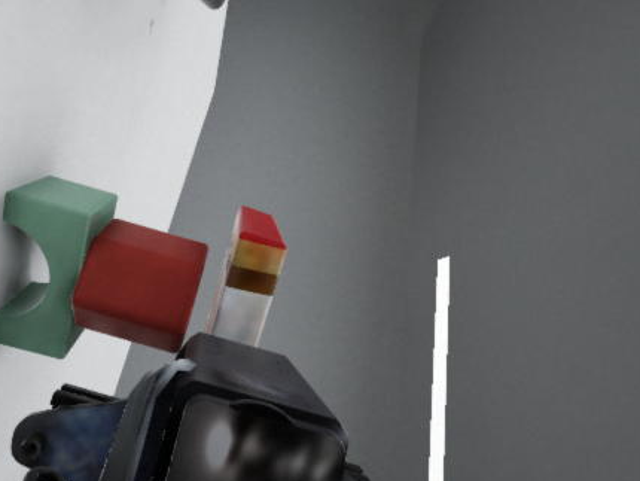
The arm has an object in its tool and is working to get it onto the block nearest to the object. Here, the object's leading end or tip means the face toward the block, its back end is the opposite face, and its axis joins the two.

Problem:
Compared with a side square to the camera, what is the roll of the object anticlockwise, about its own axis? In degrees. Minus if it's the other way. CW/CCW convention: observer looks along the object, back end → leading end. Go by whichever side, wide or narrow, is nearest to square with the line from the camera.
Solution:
+26
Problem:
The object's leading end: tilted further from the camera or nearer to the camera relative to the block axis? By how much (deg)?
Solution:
Further, 1°
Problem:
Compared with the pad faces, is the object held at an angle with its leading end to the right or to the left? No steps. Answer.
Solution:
Left
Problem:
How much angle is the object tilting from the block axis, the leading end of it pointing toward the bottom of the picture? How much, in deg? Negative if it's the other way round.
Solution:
0
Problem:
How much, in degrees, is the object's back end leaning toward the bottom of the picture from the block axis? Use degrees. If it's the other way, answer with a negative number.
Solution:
0
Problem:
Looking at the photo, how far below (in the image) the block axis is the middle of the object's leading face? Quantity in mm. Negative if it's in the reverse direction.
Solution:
0
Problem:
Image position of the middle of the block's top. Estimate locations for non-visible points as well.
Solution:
(195, 297)
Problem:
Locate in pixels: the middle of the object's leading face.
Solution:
(214, 303)
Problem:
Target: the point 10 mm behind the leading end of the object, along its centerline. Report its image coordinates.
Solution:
(238, 309)
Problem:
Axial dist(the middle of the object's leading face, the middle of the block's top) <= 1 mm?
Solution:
No
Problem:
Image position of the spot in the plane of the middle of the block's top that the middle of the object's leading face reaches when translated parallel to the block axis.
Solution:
(194, 297)
